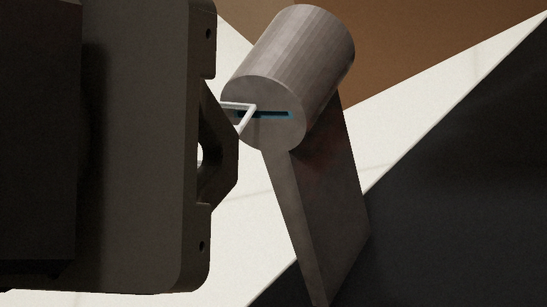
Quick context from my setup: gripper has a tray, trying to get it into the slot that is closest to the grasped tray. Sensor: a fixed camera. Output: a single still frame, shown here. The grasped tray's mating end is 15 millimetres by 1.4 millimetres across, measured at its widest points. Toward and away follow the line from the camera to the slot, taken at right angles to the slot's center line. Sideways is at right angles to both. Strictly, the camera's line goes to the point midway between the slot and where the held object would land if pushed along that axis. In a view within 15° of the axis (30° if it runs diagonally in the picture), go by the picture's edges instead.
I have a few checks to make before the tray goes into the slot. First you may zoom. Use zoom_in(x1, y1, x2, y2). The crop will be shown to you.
zoom_in(120, 0, 310, 190)
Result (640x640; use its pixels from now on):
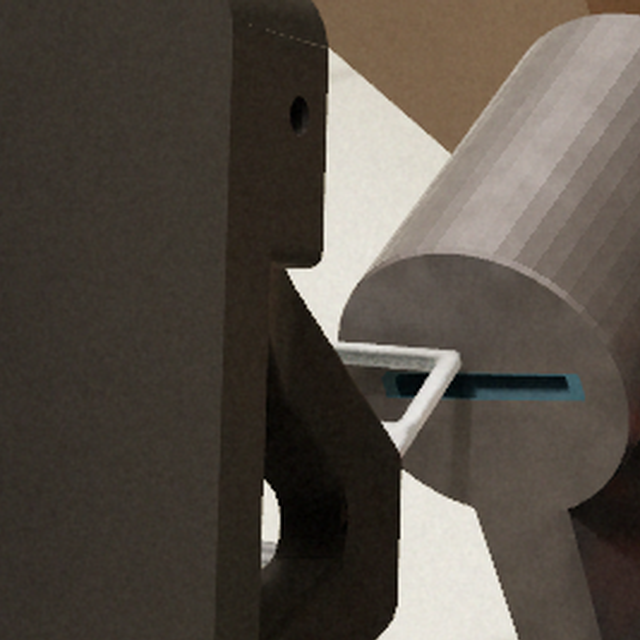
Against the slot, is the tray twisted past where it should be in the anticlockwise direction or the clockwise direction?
clockwise
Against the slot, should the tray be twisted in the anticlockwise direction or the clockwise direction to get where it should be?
anticlockwise
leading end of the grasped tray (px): [380, 349]
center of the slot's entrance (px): [482, 386]
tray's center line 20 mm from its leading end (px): [283, 494]
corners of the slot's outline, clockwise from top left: [393, 373], [565, 375], [572, 399], [400, 396]
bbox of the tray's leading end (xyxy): [299, 336, 463, 362]
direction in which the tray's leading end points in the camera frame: [0.37, -0.60, 0.71]
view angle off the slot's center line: 43°
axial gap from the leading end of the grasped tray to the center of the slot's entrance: 2 mm
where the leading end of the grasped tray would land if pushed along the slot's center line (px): [391, 334]
